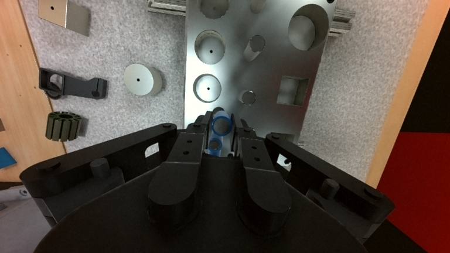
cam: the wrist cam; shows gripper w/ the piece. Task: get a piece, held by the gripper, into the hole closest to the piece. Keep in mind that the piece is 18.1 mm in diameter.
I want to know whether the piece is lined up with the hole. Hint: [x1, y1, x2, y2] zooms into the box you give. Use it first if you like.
[170, 50, 270, 150]
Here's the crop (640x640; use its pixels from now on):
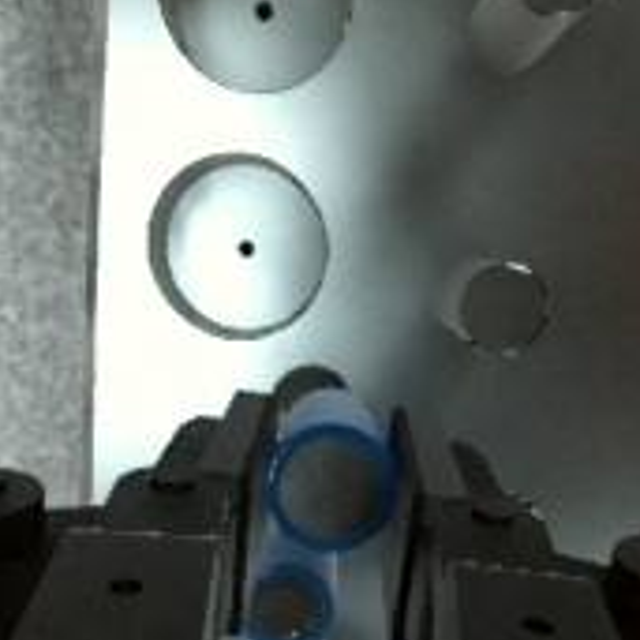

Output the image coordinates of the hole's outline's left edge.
[270, 406]

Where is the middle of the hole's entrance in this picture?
[311, 406]

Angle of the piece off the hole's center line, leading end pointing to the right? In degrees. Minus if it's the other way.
-1.8

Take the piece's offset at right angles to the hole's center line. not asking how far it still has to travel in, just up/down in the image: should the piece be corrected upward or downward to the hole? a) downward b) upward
b

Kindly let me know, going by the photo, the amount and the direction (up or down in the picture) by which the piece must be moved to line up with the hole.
Up, 2.0 mm

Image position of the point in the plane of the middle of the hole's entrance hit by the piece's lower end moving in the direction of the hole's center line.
[330, 415]

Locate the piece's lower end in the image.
[328, 432]

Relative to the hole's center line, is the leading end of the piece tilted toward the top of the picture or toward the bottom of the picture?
down

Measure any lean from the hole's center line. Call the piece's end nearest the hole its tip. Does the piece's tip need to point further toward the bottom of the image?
No

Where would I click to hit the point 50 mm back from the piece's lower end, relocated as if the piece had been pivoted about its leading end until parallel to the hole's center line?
[320, 499]

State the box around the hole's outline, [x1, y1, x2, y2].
[270, 365, 352, 446]

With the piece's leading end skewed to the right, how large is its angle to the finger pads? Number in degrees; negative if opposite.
-0.3

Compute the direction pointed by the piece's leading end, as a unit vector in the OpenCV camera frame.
[-0.03, -0.19, 0.98]
